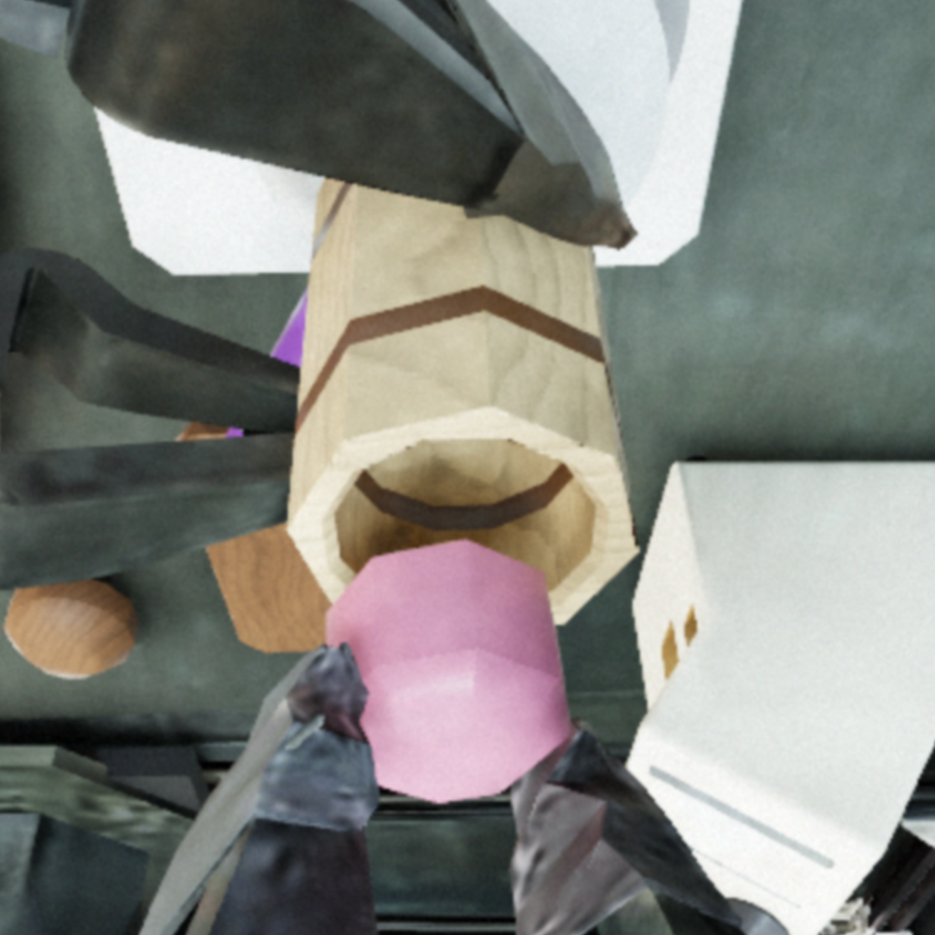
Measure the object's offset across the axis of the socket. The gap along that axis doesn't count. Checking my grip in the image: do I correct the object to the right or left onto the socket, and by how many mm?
Right, 3.4 mm

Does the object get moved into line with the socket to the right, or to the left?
right

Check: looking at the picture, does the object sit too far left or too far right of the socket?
Too far left

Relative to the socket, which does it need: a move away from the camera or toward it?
toward

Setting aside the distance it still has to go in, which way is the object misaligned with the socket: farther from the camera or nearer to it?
Farther

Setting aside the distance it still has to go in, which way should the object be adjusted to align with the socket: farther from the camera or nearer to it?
Nearer

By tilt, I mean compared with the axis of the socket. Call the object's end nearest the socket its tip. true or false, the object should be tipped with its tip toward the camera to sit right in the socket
true

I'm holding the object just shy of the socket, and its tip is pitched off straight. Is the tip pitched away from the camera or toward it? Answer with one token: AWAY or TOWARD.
AWAY

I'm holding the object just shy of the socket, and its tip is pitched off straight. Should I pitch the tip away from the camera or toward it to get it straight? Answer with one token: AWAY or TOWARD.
TOWARD

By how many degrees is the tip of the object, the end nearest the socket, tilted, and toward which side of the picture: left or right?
3° to the left

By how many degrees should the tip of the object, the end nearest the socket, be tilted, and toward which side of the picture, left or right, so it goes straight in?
3° to the right
